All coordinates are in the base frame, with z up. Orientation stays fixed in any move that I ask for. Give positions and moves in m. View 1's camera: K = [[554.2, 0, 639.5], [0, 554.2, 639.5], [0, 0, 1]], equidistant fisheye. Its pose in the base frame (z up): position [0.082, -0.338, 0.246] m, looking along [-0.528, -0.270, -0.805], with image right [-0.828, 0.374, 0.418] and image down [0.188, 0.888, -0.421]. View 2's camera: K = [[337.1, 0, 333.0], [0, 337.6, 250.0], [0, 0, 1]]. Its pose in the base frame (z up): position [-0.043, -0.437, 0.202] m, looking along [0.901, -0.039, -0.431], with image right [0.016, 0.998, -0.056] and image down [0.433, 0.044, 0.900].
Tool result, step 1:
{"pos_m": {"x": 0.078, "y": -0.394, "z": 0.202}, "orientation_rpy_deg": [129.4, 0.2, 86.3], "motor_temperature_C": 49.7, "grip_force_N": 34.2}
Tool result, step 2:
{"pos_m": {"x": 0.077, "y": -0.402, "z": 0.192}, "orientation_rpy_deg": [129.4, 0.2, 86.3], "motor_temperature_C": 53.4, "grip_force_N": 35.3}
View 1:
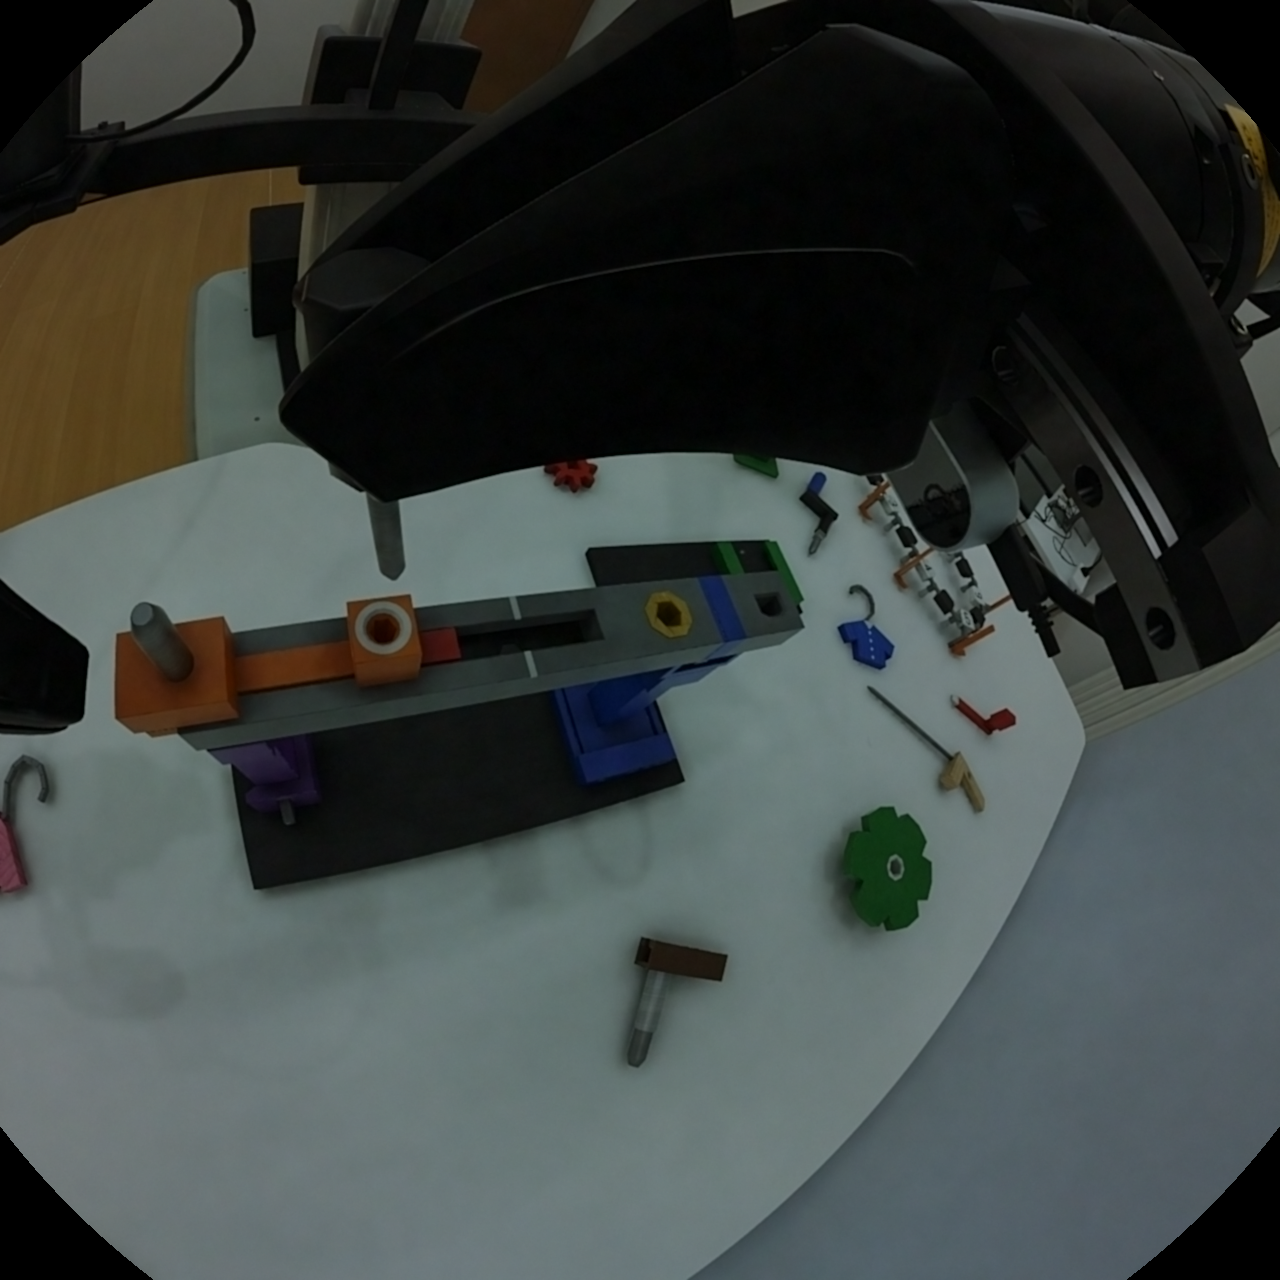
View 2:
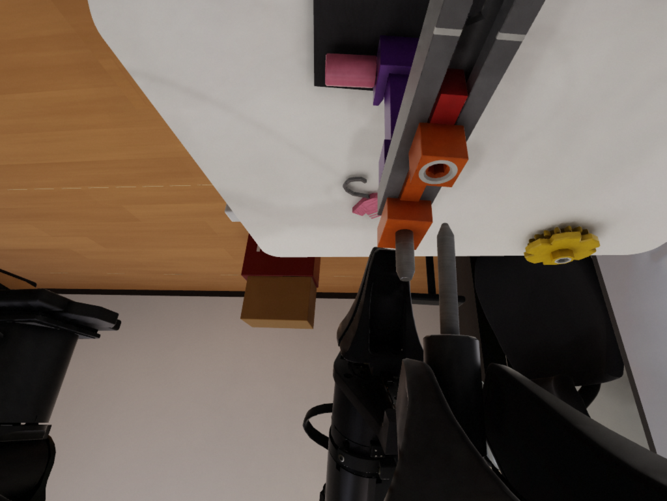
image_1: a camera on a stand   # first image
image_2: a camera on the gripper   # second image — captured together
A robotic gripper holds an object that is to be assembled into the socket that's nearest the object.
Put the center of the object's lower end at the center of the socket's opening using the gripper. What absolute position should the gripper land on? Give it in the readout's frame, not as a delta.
{"x": 0.079, "y": -0.402, "z": 0.167}
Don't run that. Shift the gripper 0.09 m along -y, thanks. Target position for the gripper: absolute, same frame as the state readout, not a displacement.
{"x": 0.077, "y": -0.492, "z": 0.192}
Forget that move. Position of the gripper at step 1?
{"x": 0.078, "y": -0.394, "z": 0.202}
